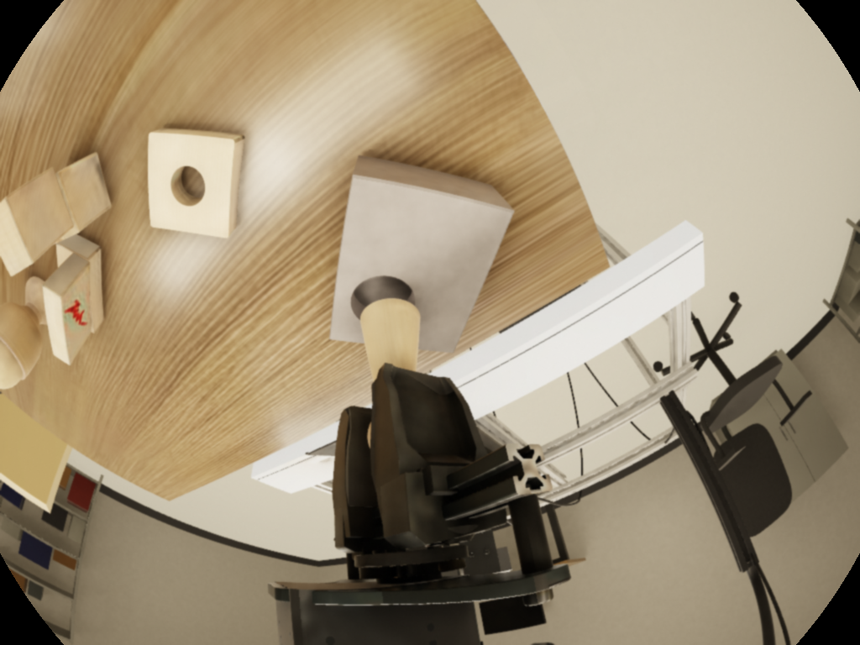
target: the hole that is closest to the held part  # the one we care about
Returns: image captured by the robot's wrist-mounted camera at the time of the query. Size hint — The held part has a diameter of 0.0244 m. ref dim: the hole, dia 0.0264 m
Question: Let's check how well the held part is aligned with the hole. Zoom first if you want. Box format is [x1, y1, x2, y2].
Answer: [320, 260, 470, 410]
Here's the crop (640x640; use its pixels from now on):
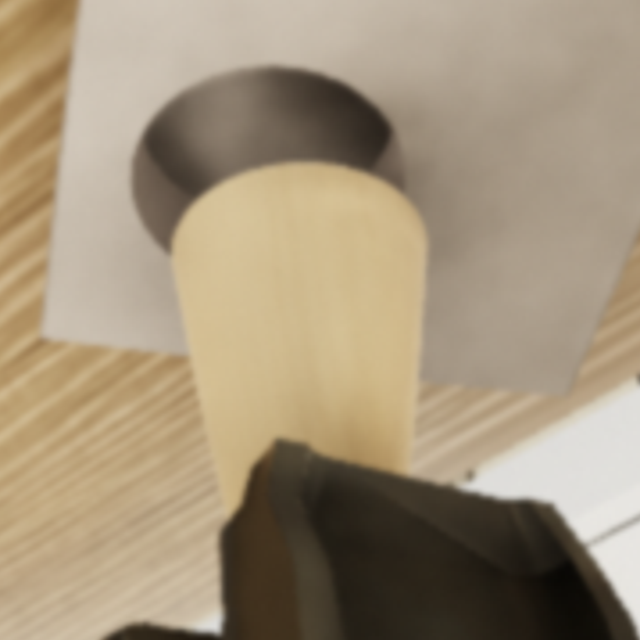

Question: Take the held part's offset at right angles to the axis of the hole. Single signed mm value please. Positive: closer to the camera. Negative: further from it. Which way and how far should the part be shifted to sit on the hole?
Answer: 5

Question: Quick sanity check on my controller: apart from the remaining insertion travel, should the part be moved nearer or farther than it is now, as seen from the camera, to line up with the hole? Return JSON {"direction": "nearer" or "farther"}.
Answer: {"direction": "nearer"}
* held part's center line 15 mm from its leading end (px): [307, 379]
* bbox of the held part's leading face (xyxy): [171, 160, 426, 330]
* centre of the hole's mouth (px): [268, 183]

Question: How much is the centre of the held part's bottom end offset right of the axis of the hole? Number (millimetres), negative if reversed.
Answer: 3
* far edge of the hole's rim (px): [273, 287]
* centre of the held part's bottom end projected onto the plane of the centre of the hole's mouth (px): [297, 220]
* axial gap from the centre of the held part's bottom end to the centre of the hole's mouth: 5 mm
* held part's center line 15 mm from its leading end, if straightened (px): [305, 362]

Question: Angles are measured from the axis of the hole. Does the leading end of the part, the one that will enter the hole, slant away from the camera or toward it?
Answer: toward

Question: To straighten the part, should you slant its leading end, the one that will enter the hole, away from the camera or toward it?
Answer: away

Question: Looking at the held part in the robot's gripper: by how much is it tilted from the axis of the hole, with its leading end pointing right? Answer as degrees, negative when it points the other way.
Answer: 0

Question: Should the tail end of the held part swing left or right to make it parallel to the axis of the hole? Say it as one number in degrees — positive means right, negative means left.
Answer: 0
